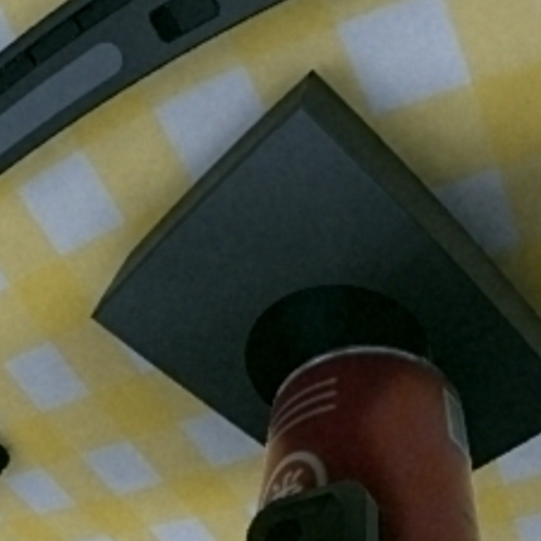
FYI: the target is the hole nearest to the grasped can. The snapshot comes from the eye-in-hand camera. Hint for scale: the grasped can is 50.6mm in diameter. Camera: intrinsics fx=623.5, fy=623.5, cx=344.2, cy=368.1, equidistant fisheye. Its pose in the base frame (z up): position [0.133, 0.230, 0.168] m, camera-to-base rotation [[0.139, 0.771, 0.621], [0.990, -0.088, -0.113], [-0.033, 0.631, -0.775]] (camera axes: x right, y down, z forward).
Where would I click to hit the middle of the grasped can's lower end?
(367, 417)

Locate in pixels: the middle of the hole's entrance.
(337, 364)

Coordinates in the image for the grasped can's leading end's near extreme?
(371, 342)

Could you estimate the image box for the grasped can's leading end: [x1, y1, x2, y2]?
[273, 342, 460, 478]

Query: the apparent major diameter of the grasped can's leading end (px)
188 px

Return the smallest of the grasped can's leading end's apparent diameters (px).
135 px

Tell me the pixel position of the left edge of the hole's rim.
(245, 361)

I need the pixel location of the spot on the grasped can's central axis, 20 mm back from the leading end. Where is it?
(367, 474)

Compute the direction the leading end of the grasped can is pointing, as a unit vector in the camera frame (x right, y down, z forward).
[0.03, -0.64, 0.77]

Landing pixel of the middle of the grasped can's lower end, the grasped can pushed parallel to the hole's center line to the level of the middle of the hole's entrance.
(367, 387)

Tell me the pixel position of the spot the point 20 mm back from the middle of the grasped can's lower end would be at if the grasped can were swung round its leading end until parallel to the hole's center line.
(366, 474)

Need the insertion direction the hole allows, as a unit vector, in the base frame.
[0.00, 0.00, -1.00]

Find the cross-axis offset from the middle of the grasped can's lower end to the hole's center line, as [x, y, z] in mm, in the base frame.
[-9.0, -7.1, 0.0]

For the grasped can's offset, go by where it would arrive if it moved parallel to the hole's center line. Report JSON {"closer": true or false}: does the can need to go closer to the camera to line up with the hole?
{"closer": true}

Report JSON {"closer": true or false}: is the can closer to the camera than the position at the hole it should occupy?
{"closer": false}

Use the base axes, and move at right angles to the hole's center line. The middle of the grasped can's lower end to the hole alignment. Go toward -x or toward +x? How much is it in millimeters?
-x, 9 mm

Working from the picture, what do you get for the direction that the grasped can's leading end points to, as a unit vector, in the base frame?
[-0.01, 0.00, -1.00]
